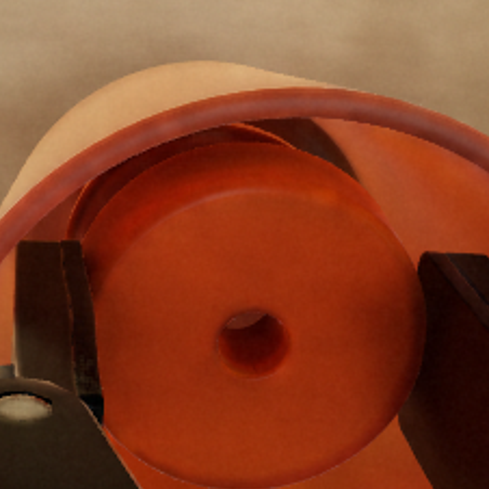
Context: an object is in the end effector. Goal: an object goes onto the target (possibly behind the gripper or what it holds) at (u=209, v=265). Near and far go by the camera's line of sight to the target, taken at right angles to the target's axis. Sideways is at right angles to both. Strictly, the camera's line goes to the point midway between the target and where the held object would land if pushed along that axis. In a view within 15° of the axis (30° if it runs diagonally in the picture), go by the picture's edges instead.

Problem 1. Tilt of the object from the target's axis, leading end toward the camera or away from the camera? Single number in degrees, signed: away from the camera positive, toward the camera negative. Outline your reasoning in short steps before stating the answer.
If it were straight, the object would be seen about 19° from end-on
It's seen about 27° from end-on
Its rear end leans 27 - 19 = 8° away from the camera, so its leading end points toward the camera
So: -8

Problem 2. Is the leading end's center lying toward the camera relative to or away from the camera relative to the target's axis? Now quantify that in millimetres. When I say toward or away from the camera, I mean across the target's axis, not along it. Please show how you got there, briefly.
Leading end at (236, 298), target at (209, 265)
Gap along the axis ≈ 26.7 mm
Pushed straight on, it lands at (210, 232)
Its miss has a component of 30.4 px toward the camera
Scale that way ≈ 7.5 px/mm
Offset = 30.4 / 7.5 = 4.1 mm
So: toward, 4.1 mm
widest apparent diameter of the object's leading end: 339 px
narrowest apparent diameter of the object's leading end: 303 px
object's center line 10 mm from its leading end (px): (252, 339)
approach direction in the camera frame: [0.03, -0.24, 0.97]
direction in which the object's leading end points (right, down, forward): [-0.02, -0.36, 0.93]
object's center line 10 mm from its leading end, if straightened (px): (248, 328)
